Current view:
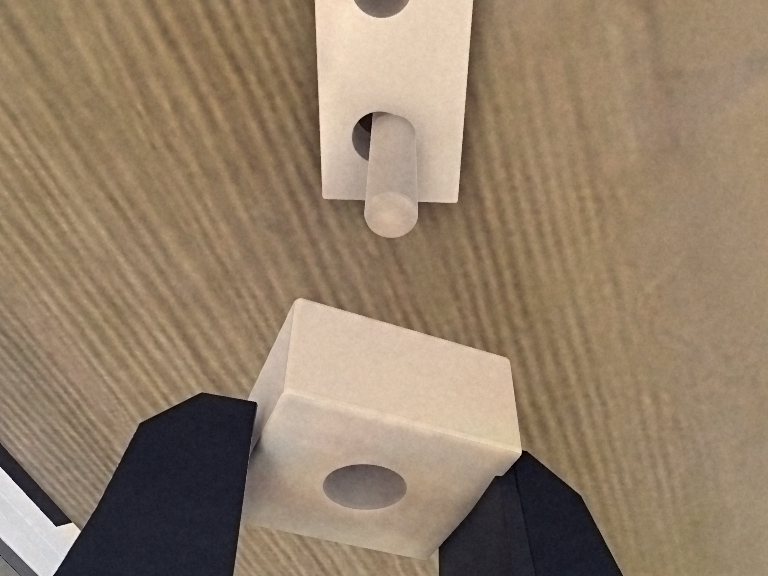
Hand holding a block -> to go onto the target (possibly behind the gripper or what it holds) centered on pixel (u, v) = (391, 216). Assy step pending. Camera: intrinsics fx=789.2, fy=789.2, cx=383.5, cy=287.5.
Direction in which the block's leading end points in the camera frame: [0.01, -0.70, 0.72]
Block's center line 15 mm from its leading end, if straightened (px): x=362, y=475
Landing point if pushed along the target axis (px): x=374, y=255
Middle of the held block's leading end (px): x=367, y=392
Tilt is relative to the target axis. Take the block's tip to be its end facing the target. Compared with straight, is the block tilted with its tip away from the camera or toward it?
It's tilted with its tip toward the camera.
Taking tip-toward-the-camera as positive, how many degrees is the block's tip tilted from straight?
10 degrees
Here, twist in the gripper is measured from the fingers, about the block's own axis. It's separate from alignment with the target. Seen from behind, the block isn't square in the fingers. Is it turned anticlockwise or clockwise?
clockwise
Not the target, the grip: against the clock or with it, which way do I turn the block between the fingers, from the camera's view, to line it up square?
against
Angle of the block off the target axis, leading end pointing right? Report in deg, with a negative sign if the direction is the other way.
-1
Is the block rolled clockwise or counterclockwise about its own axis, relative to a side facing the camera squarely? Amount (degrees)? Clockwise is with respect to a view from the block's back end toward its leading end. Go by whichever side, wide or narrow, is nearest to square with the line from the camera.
Clockwise, 20°
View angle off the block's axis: 52°
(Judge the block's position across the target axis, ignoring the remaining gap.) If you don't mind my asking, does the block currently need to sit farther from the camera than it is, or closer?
closer
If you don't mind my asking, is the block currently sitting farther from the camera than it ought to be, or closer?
farther
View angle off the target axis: 29°
